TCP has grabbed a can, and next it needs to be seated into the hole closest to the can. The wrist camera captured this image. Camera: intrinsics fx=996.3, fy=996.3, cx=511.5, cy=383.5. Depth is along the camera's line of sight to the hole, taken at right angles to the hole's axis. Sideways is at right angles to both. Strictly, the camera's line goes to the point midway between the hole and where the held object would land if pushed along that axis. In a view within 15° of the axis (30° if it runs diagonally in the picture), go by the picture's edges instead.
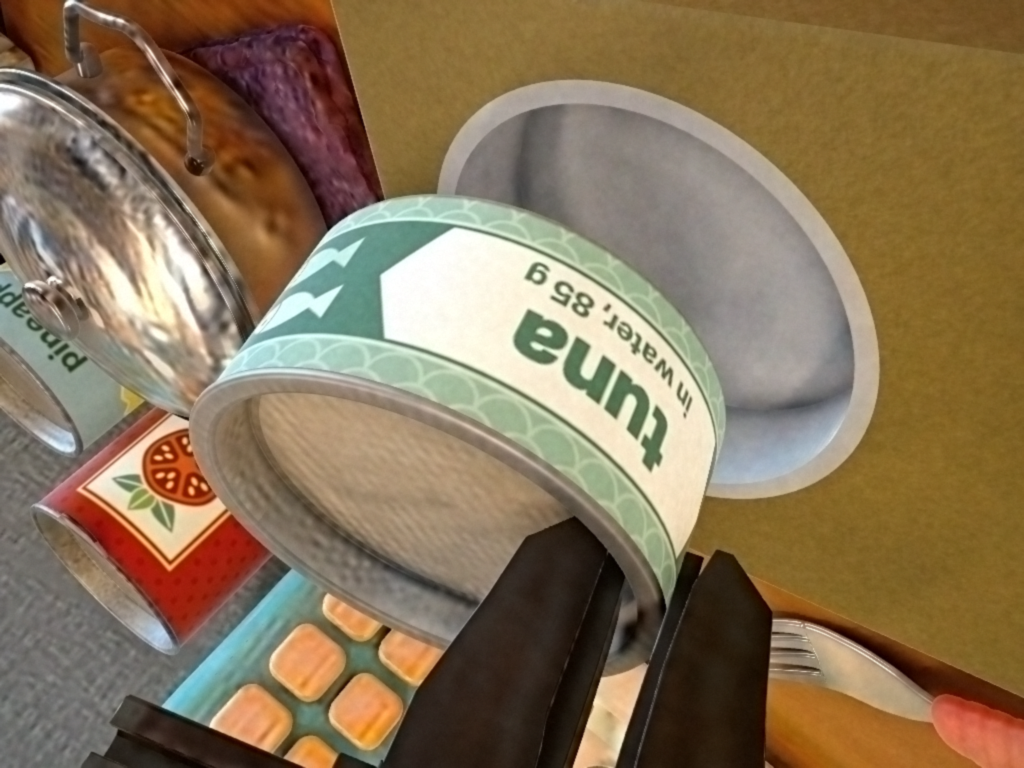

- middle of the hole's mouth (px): [632, 314]
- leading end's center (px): [509, 366]
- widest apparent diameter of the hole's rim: 460 px
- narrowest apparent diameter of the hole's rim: 305 px
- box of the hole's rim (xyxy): [452, 103, 852, 483]
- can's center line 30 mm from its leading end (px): [421, 537]
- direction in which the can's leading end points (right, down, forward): [0.38, -0.74, 0.56]
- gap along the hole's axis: 1.8 cm
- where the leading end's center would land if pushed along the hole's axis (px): [579, 293]
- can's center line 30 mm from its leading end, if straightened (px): [375, 508]

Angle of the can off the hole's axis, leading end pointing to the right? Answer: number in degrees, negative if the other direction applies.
-13

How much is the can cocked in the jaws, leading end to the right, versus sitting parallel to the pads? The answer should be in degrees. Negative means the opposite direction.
1

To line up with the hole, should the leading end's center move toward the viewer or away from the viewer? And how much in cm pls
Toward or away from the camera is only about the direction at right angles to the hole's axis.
toward, 0.5 cm

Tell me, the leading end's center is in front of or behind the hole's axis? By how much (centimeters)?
behind, 0.5 cm
